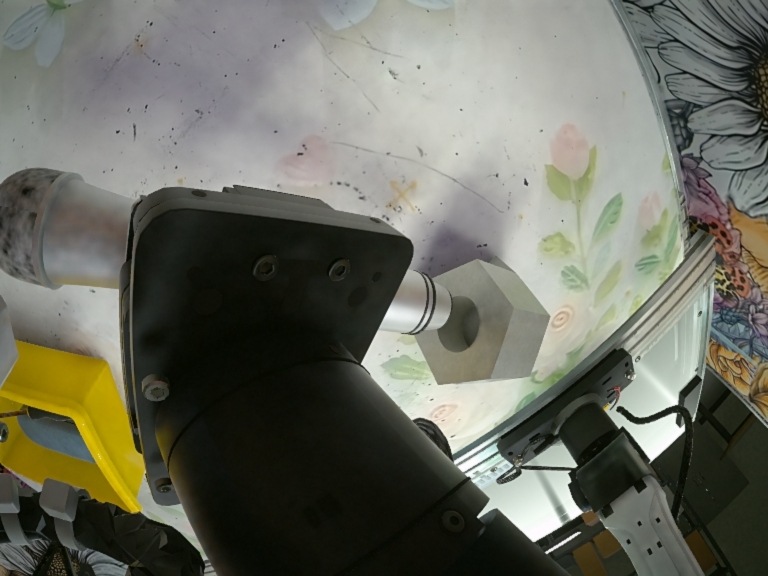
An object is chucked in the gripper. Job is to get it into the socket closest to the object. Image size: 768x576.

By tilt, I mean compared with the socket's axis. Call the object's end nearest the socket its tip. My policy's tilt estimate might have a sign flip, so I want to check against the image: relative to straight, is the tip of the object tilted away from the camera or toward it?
The tip is tilted toward the camera.
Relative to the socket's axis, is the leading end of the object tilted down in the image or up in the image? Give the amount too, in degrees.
down, 1 deg
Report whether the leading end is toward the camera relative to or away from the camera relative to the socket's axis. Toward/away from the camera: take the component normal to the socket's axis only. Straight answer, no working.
toward
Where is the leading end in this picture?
(438, 307)
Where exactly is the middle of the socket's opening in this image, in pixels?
(457, 323)
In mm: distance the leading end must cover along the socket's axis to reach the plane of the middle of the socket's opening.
21 mm
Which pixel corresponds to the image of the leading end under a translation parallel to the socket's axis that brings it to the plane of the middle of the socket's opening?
(462, 312)
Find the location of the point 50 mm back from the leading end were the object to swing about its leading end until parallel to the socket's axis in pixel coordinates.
(364, 294)
